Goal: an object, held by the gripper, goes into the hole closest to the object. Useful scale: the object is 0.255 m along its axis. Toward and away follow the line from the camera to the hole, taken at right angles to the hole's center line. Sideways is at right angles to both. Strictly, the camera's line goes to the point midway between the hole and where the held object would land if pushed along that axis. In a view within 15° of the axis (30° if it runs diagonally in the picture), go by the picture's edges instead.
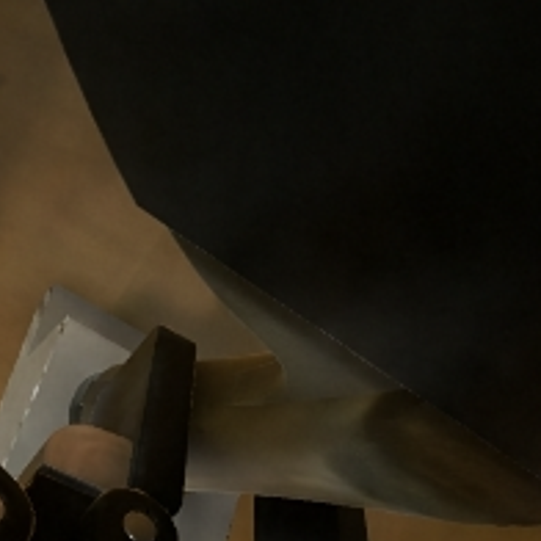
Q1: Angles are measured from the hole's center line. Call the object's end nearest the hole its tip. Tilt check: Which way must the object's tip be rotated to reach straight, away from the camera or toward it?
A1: The tip must be rotated 14° toward the camera.

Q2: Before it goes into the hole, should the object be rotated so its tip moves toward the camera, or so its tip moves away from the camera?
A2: It should be rotated so its tip moves toward the camera.

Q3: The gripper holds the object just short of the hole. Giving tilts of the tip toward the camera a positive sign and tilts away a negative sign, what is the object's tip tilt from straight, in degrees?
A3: -14°

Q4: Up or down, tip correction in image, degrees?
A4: Down 12°

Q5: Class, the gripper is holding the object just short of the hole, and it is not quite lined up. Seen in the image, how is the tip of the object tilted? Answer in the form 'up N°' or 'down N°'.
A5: up 12°

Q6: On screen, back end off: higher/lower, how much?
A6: Lower, 12°
